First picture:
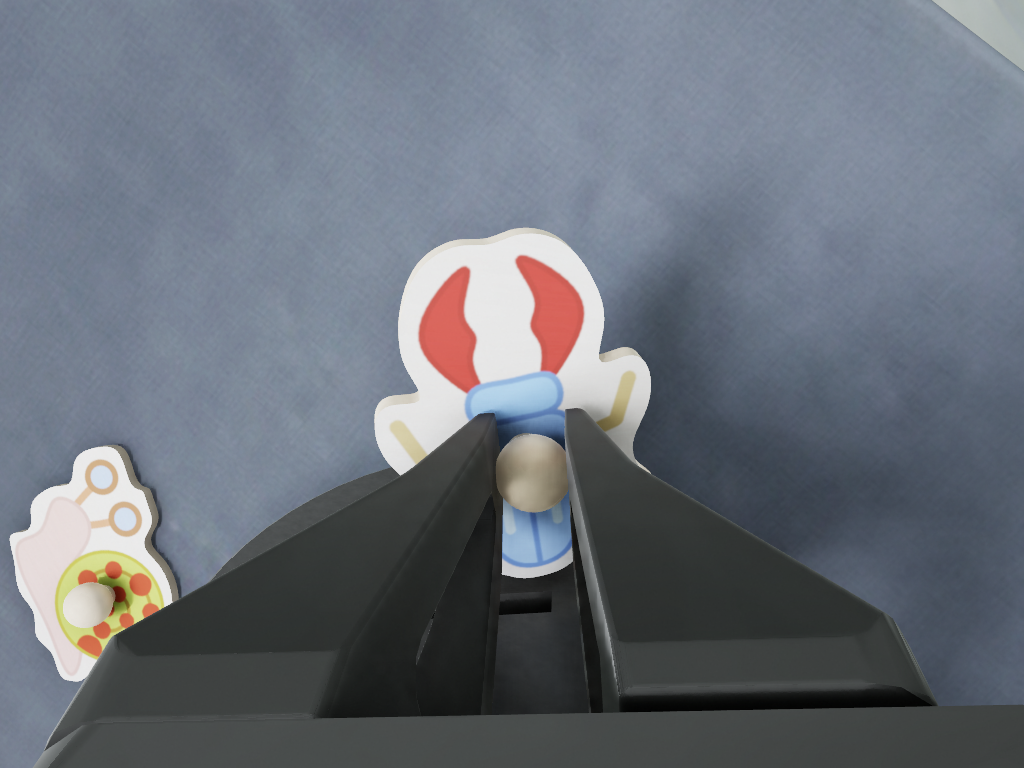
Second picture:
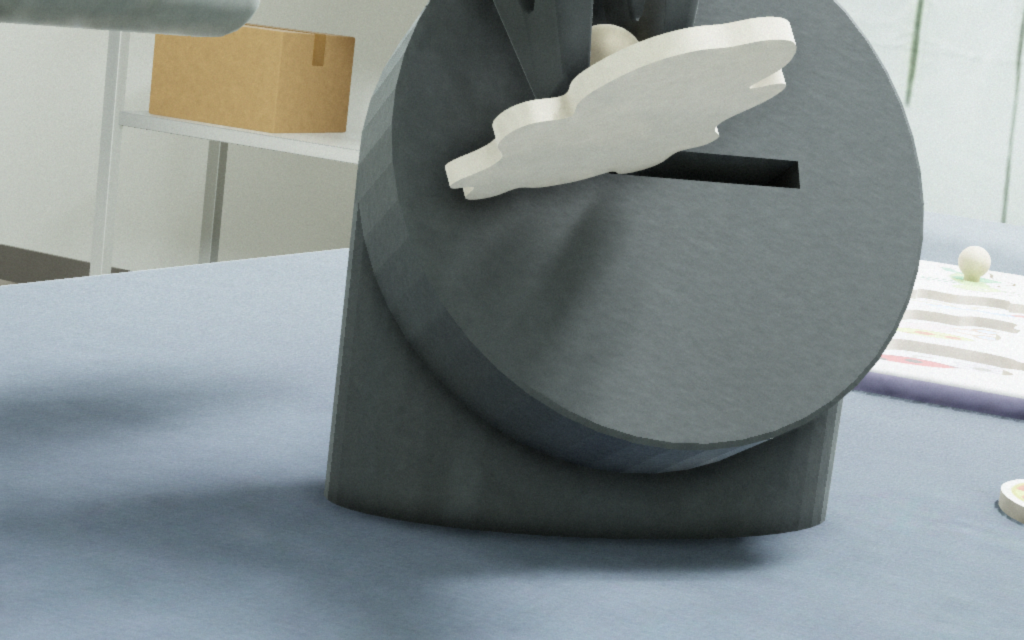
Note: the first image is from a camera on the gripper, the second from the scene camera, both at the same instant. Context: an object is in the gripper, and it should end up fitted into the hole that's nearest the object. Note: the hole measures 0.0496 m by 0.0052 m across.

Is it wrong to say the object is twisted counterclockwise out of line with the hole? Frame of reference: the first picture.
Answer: No
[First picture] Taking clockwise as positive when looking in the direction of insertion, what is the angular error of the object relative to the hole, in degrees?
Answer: -14°
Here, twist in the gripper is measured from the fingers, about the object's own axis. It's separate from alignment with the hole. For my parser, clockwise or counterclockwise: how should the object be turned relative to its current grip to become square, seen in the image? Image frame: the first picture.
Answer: clockwise
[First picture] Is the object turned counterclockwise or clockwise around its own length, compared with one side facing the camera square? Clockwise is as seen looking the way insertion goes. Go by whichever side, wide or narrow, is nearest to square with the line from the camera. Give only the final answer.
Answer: Counterclockwise
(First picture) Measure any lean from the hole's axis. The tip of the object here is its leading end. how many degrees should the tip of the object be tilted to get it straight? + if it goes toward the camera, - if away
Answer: -2°
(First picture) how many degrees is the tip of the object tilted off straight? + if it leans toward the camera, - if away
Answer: +2°
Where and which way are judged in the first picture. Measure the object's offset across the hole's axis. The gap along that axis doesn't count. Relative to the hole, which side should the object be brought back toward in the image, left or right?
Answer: Left
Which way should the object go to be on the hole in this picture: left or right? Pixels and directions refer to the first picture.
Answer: left
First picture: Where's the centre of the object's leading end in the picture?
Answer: (541, 571)
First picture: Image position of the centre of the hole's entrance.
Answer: (422, 608)
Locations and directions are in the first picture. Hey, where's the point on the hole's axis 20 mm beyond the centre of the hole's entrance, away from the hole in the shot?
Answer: (400, 529)
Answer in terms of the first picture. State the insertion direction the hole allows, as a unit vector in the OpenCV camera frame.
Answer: [0.14, 0.86, 0.50]
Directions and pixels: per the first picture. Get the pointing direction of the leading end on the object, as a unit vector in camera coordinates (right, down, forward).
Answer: [0.14, 0.87, 0.46]
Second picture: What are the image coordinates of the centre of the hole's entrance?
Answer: (672, 164)
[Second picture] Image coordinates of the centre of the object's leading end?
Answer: (555, 176)
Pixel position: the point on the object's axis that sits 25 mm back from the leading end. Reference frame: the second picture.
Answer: (612, 129)
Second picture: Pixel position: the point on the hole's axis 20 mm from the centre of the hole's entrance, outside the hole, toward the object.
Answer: (721, 124)
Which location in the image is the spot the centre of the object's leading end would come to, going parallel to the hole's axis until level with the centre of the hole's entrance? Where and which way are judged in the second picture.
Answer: (549, 181)
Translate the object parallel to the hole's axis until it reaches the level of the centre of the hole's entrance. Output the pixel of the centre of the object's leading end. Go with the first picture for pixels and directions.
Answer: (542, 582)
